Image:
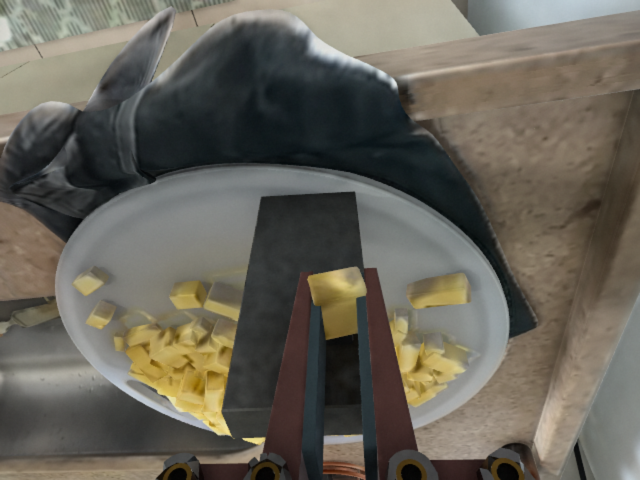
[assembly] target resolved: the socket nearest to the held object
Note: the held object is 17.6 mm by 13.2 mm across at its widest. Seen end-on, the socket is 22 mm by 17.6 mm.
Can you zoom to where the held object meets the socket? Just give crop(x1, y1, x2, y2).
crop(220, 230, 420, 430)
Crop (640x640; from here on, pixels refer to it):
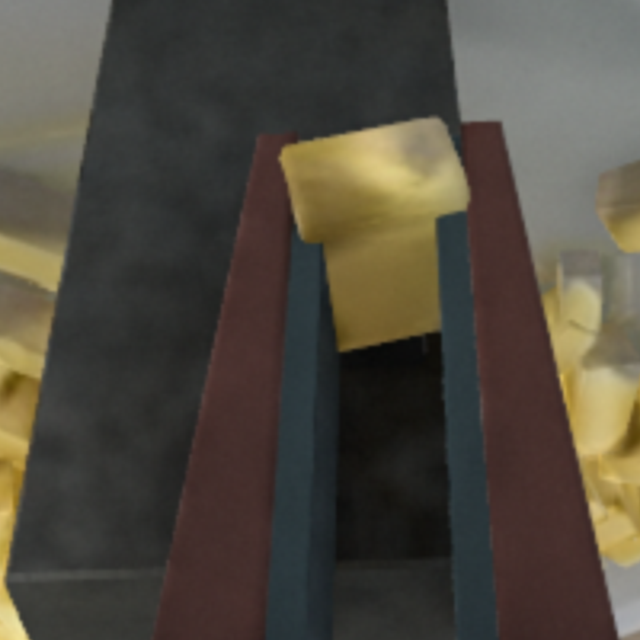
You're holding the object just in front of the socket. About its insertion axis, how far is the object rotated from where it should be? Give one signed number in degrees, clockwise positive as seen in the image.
-12°
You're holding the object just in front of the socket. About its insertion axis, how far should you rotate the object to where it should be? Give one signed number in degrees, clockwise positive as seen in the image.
+12°
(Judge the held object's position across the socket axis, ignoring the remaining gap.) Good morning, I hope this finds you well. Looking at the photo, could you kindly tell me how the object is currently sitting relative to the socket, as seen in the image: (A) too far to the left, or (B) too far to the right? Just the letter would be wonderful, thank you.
B
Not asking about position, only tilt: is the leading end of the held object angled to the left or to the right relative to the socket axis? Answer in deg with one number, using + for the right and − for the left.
0
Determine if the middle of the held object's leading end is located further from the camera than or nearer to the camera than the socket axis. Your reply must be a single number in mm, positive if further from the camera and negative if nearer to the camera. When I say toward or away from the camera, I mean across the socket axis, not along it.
-5
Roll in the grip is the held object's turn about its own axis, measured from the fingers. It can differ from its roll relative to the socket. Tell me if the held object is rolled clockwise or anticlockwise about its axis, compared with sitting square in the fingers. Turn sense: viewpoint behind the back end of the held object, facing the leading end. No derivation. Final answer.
Anticlockwise
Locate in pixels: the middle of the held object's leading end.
[381, 295]
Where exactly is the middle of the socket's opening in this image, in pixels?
[328, 306]
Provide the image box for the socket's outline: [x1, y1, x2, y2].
[229, 244, 427, 374]
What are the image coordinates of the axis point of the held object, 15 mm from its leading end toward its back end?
[376, 202]
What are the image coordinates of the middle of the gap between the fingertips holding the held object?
[385, 217]
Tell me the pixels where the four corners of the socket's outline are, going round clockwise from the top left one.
[237, 252], [418, 244], [427, 366], [229, 374]
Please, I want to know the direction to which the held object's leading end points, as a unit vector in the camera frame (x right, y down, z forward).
[0.06, 0.76, 0.65]
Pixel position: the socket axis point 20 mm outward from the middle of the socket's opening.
[316, 188]
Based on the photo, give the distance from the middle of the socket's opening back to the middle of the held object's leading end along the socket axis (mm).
7 mm
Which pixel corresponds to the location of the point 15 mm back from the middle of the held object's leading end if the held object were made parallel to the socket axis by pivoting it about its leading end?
[375, 202]
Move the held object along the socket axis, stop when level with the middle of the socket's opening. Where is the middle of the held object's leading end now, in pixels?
[383, 336]
